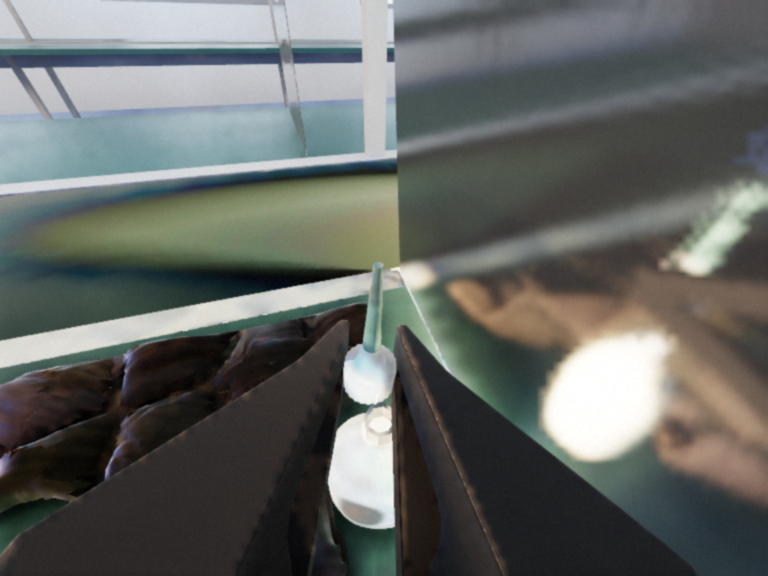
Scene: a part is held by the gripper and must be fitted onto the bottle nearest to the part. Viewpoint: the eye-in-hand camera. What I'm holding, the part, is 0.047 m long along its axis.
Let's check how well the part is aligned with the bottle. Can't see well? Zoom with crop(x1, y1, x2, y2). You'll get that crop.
crop(240, 250, 480, 490)
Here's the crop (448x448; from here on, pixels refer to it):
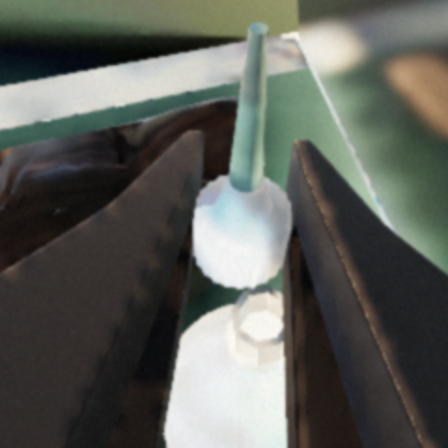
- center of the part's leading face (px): (240, 244)
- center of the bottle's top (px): (262, 315)
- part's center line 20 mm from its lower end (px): (246, 171)
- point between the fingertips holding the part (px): (246, 163)
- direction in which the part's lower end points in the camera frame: [-0.08, 0.74, 0.67]
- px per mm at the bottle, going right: 5.2
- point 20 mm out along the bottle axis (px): (263, 261)
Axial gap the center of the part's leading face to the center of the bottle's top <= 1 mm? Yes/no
no
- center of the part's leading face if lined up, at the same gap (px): (263, 258)
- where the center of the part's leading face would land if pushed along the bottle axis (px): (242, 302)
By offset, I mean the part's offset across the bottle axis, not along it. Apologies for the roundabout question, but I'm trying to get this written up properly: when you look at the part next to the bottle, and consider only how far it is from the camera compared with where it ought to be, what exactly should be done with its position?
Move it closer to the camera
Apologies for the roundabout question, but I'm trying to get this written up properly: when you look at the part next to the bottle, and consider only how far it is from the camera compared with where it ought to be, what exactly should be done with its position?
Move it closer to the camera
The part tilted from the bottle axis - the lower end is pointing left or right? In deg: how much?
left, 4 deg
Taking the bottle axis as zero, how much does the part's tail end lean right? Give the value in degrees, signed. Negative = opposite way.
+4
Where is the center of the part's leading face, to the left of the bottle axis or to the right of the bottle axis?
left
